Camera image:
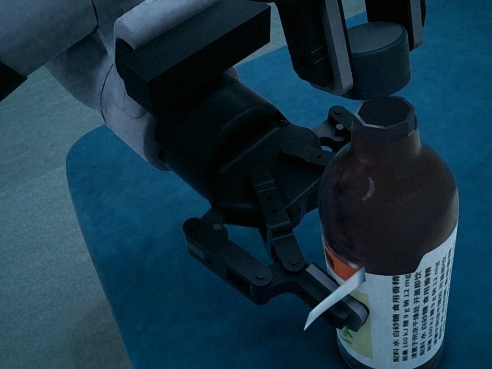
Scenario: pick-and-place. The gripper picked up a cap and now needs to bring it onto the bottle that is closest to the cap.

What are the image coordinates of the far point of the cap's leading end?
[372, 64]
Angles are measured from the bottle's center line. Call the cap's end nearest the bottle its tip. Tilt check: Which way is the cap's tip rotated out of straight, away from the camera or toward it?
The tip is rotated 5.1° toward the camera.
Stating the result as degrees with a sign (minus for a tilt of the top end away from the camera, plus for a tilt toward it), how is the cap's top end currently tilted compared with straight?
-5.1°
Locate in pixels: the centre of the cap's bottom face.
[372, 81]
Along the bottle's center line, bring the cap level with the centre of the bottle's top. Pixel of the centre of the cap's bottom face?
[373, 111]
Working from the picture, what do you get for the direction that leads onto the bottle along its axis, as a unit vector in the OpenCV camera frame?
[0.20, 0.72, 0.67]
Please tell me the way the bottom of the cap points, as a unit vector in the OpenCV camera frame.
[0.26, 0.77, 0.58]
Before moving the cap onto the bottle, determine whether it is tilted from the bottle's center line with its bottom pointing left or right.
Right
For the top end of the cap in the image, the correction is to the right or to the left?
right
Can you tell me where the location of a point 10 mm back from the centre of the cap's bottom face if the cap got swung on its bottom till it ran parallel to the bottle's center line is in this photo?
[371, 59]
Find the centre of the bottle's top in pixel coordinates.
[383, 111]
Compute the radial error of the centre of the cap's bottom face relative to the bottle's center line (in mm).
4.1 mm
